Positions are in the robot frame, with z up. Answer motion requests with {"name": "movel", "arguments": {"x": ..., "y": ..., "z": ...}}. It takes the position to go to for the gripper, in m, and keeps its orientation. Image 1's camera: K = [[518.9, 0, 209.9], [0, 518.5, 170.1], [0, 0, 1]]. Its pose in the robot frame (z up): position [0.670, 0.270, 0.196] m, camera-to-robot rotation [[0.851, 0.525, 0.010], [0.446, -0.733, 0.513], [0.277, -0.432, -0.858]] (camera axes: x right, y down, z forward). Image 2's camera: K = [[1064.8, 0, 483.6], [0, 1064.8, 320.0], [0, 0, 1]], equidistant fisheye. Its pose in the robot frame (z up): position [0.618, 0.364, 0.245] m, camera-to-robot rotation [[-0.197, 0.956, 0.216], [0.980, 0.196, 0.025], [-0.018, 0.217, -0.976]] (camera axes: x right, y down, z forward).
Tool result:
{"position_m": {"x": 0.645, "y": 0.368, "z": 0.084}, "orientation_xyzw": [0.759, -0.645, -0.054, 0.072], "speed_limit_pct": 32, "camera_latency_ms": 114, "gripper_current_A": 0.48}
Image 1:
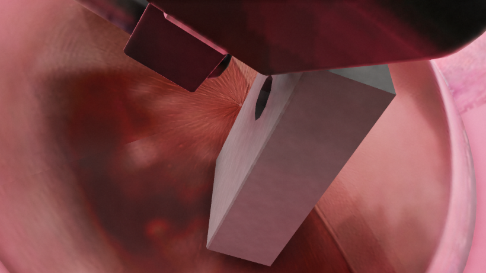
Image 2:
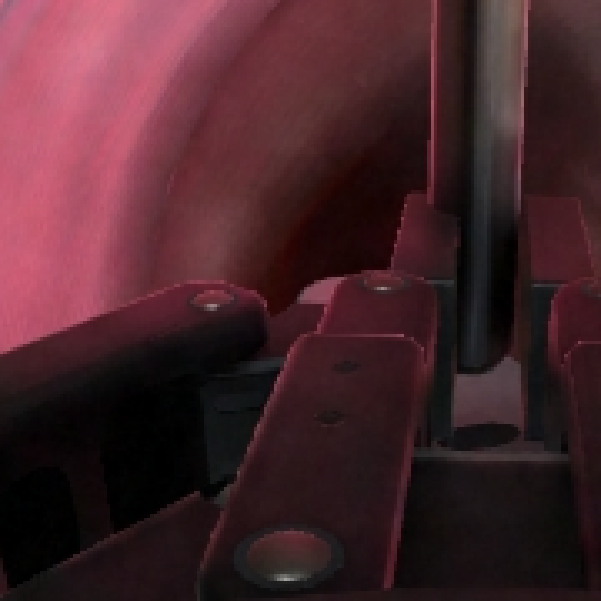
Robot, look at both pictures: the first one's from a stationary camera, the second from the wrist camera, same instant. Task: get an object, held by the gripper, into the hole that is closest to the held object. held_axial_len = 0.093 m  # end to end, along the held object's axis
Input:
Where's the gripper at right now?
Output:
{"x": 0.645, "y": 0.368, "z": 0.084}
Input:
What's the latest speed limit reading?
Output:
32%
